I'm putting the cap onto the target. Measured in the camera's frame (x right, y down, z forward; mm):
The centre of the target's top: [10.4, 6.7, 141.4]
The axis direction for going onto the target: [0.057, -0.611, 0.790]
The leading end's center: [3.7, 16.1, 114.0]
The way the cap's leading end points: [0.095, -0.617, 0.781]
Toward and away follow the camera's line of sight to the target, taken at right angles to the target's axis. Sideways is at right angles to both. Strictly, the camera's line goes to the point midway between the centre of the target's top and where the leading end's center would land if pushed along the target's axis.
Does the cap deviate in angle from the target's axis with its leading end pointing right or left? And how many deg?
right, 2°

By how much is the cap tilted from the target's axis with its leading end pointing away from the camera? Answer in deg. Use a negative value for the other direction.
-1

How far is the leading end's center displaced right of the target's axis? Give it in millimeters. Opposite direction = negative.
-4.9

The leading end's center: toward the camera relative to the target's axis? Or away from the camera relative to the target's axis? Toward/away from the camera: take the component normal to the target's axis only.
toward
